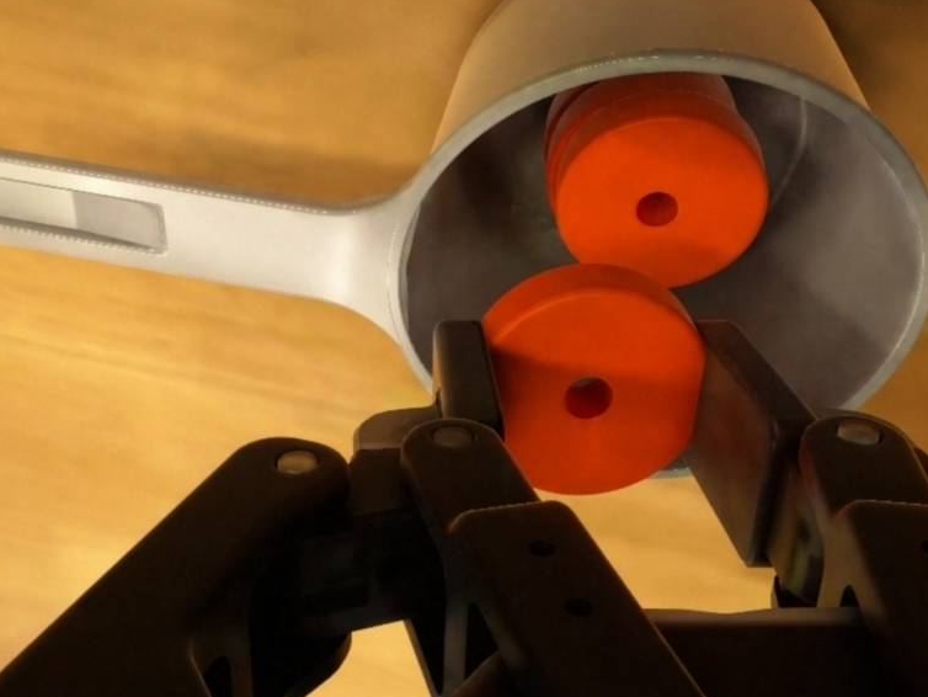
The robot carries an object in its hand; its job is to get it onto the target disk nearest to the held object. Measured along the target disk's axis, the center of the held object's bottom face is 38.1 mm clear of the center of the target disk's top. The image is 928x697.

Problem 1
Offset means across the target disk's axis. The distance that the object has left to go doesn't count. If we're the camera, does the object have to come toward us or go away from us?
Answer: toward us

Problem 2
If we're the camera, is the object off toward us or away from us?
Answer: away from us

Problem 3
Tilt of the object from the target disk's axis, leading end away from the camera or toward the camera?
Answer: away
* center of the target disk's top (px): (659, 209)
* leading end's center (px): (579, 367)
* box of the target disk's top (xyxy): [555, 116, 769, 290]
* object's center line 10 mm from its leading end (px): (590, 400)
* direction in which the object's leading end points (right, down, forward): [0.00, -0.52, 0.85]
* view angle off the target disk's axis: 34°
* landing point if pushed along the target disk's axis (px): (582, 228)
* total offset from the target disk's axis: 14 mm
